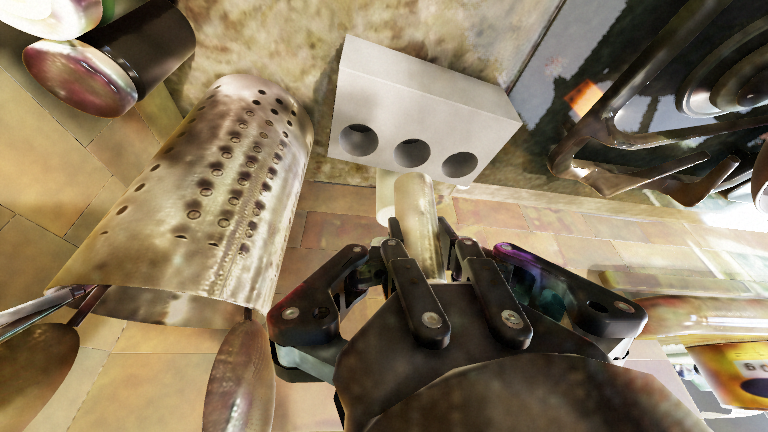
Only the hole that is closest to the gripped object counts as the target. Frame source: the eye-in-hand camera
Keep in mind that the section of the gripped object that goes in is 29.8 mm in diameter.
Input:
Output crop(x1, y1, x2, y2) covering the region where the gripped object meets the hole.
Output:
crop(360, 100, 540, 280)
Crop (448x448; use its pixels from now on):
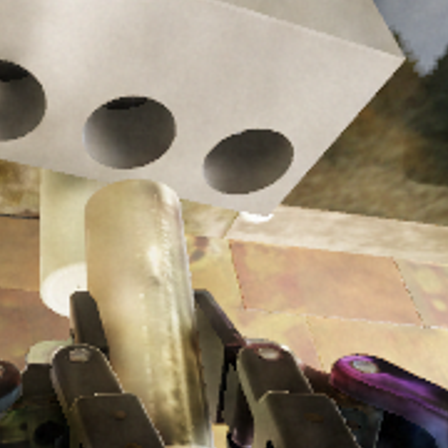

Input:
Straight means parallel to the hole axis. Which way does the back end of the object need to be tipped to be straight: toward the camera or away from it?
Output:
The back end needs to be tipped toward the camera.

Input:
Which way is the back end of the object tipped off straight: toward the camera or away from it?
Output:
The back end is tipped away from the camera.
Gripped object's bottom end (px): (131, 209)
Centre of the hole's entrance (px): (128, 134)
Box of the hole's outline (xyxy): [82, 95, 176, 169]
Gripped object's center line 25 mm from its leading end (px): (137, 277)
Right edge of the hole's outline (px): (176, 128)
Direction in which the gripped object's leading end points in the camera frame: [-0.01, -0.86, 0.51]
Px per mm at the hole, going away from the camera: 2.3
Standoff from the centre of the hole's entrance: 31.7 mm
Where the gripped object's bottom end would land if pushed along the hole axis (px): (124, 140)
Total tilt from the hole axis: 4.4 degrees
